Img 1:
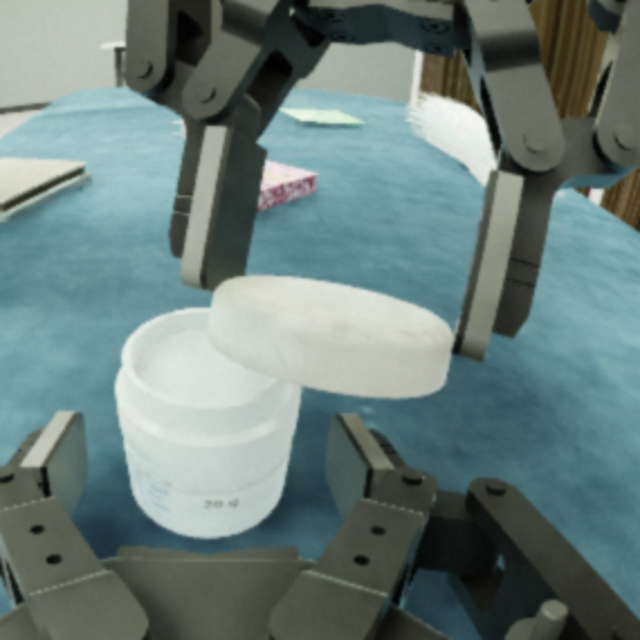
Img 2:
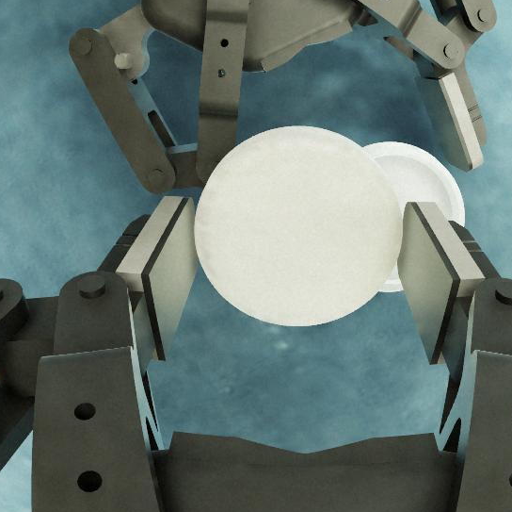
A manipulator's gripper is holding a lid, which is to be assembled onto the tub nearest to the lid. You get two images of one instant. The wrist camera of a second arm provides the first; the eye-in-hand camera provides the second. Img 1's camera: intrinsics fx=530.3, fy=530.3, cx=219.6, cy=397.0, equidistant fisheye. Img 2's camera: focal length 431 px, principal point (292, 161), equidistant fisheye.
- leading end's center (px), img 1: (327, 351)
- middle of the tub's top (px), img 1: (208, 350)
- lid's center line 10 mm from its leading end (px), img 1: (335, 309)
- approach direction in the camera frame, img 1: [-0.02, 0.77, 0.64]
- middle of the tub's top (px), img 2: (397, 218)
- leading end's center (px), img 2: (298, 224)
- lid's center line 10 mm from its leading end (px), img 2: (299, 239)
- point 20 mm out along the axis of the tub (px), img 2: (412, 222)
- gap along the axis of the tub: 9.2 mm
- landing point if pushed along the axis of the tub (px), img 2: (299, 222)
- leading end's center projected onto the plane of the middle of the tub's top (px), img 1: (321, 383)
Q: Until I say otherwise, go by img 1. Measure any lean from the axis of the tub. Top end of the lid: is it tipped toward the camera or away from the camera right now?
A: away
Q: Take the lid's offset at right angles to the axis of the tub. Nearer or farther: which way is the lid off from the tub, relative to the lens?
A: Nearer
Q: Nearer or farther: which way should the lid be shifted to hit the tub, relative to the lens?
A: Farther
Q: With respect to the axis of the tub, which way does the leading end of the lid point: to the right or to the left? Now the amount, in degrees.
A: left, 3.7°
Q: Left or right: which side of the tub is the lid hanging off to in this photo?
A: right
